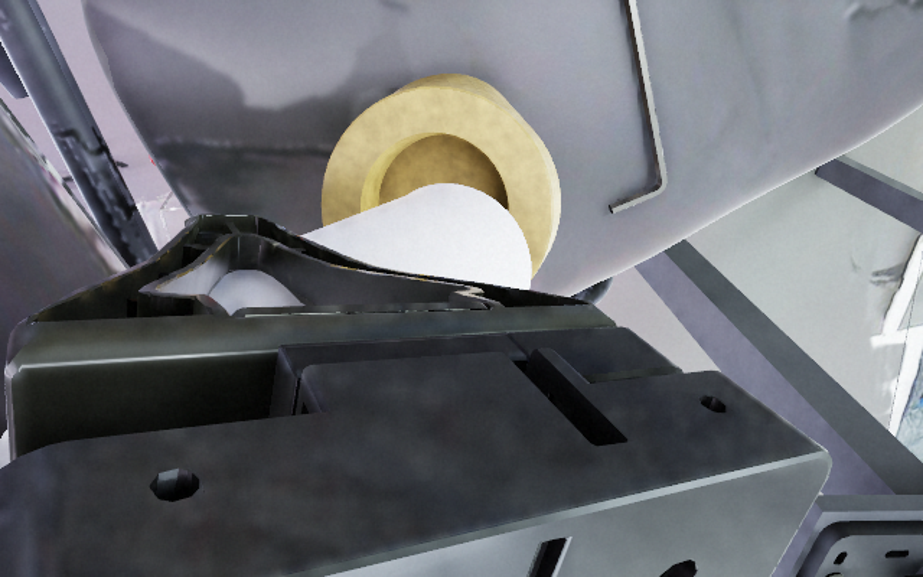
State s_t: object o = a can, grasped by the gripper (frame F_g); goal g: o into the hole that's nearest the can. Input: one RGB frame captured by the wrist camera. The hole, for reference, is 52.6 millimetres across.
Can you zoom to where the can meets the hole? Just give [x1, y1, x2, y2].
[260, 120, 670, 530]
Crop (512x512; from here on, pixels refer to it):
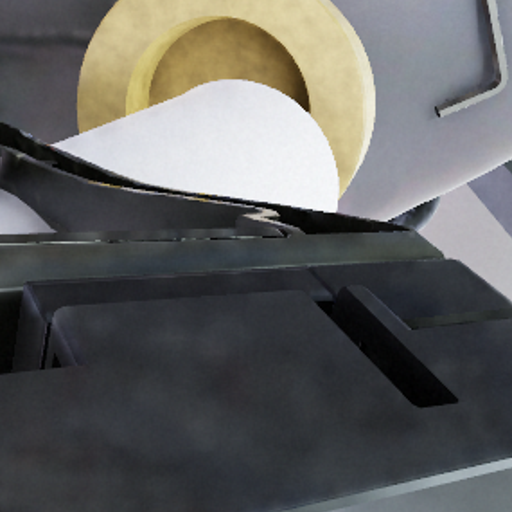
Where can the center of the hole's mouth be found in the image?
(216, 113)
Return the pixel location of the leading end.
(241, 181)
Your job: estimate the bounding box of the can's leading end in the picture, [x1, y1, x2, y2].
[150, 79, 339, 277]
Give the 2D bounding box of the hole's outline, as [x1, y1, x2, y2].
[125, 15, 310, 207]
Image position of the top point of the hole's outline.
(215, 15)
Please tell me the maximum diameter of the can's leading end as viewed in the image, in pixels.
205 px
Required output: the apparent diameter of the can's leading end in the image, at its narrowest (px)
181 px
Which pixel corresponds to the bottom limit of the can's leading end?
(245, 276)
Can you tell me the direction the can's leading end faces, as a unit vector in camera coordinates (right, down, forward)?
[0.37, -0.29, 0.88]
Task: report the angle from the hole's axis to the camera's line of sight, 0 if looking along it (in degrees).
15°
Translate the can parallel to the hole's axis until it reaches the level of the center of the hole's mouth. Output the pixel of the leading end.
(257, 169)
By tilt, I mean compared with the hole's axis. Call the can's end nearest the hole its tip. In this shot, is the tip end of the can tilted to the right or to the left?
It's tilted to the right.
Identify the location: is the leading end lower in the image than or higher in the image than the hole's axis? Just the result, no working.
lower
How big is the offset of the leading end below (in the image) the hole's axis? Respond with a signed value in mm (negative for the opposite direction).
+15.3
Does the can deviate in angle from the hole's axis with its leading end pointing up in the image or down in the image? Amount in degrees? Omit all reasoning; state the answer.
up, 7°
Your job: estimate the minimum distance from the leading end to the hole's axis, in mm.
19.3 mm
